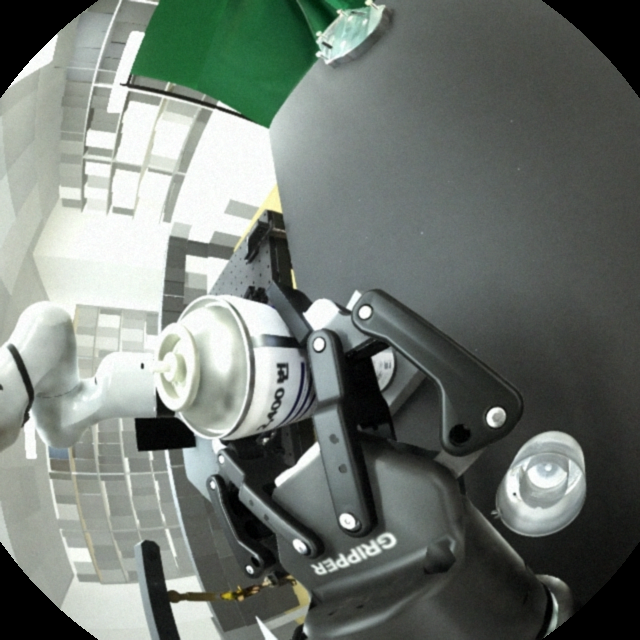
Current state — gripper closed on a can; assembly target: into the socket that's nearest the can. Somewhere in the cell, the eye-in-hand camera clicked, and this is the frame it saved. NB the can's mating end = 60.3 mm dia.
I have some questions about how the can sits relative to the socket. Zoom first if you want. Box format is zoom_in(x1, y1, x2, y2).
zoom_in(100, 120, 490, 510)
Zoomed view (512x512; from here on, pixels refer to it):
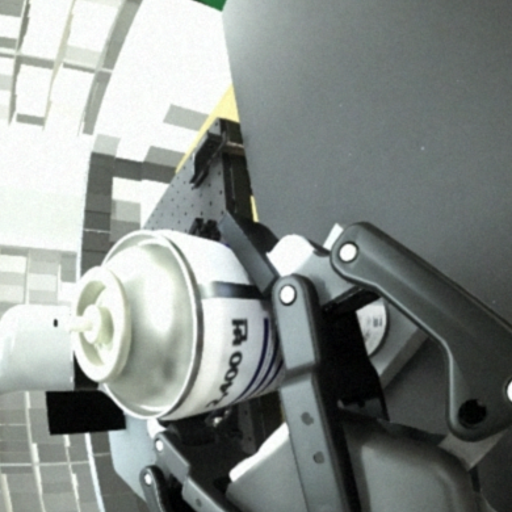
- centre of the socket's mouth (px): (355, 319)
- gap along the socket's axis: 10 mm
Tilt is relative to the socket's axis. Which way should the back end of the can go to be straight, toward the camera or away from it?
Away from the camera, by 21°.
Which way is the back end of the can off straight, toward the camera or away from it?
Toward the camera, by 21°.
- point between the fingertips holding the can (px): (185, 285)
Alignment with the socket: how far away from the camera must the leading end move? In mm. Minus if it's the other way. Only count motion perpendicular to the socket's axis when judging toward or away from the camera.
0
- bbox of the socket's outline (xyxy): [325, 276, 390, 361]
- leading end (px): (345, 319)
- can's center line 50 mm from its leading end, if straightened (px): (289, 321)
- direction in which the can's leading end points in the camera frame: [0.52, 0.12, 0.85]
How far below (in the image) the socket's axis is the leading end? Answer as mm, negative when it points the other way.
0
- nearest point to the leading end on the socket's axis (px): (345, 319)
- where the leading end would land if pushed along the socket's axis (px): (355, 318)
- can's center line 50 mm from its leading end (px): (313, 320)
